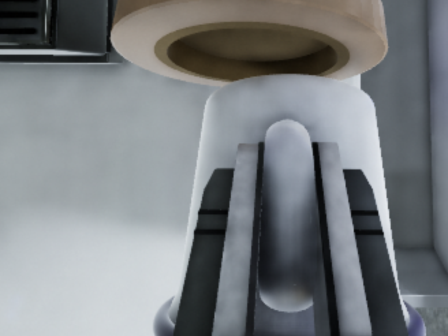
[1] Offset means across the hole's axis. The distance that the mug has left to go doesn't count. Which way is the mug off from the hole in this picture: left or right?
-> right
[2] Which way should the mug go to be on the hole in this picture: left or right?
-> left
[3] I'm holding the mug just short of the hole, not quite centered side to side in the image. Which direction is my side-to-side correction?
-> Leftward.
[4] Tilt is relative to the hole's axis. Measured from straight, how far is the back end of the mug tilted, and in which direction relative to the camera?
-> 9°, toward the camera
